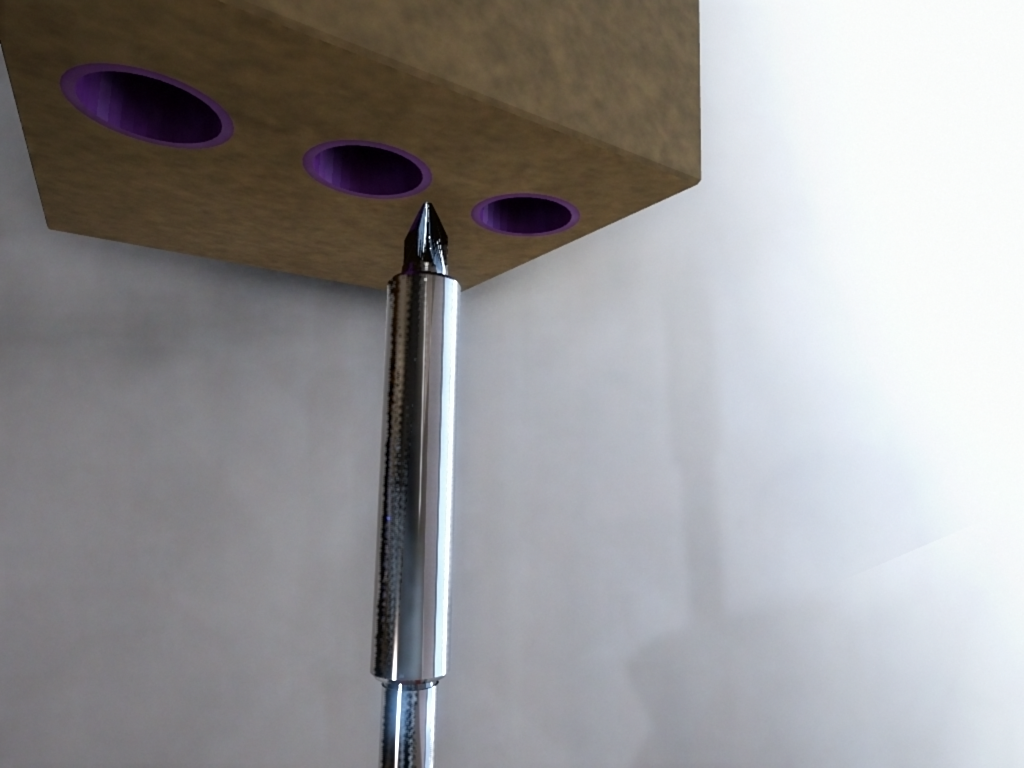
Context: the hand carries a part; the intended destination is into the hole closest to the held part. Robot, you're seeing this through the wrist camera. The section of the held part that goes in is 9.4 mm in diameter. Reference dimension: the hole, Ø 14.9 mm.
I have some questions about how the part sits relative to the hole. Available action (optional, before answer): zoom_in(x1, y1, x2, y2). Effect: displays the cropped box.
zoom_in(220, 50, 650, 480)
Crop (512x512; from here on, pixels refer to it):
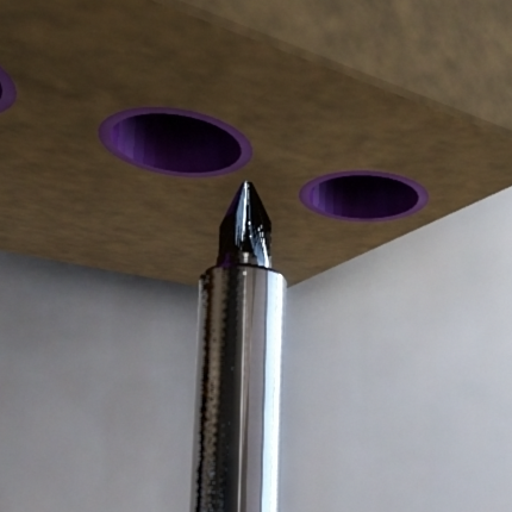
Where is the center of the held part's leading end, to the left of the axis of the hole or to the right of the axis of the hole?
Right
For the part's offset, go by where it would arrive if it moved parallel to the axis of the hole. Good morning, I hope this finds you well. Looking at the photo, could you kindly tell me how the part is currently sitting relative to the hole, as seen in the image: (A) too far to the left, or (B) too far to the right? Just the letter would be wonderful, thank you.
B
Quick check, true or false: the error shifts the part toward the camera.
True
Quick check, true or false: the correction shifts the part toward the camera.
False
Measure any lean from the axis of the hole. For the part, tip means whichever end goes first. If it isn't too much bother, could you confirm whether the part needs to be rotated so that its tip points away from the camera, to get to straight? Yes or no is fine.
No
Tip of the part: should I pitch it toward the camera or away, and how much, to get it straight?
Toward, 3°
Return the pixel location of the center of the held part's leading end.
(246,182)
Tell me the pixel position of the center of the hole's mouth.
(177,145)
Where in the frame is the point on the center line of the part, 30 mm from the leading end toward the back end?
(237,449)
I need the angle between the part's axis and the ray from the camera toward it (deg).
64°
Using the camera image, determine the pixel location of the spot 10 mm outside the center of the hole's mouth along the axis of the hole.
(172,228)
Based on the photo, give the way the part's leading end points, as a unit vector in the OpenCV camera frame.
[0.01, -0.98, 0.18]
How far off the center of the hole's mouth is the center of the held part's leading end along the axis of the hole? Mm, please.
5.4 mm
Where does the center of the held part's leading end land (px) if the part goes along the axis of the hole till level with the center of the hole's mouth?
(248,137)
